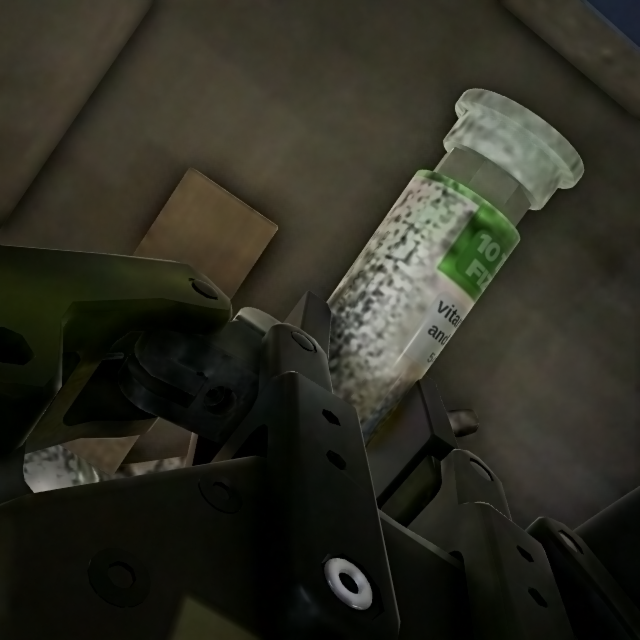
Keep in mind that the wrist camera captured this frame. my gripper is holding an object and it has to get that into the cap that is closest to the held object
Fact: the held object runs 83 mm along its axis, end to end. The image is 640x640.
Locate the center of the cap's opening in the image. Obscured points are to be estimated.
(491, 175)

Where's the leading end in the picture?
(487, 178)

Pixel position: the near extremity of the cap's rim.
(499, 165)

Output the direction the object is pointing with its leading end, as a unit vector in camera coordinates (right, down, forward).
[0.58, -0.81, -0.04]

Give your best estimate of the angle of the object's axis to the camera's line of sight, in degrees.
74

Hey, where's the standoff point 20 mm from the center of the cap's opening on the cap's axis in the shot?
(440, 243)

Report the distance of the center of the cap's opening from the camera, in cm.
16.4 cm

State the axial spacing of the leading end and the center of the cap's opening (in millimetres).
1.5

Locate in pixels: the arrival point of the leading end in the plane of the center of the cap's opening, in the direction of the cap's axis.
(491, 173)

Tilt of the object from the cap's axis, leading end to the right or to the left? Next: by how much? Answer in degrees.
1 deg left

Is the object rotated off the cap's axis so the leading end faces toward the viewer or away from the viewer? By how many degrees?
5 deg away

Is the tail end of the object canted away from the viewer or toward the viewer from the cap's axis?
toward

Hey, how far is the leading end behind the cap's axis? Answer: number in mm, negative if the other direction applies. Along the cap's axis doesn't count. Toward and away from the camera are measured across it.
-2.3

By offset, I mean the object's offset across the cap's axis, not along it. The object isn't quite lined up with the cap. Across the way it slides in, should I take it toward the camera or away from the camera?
away
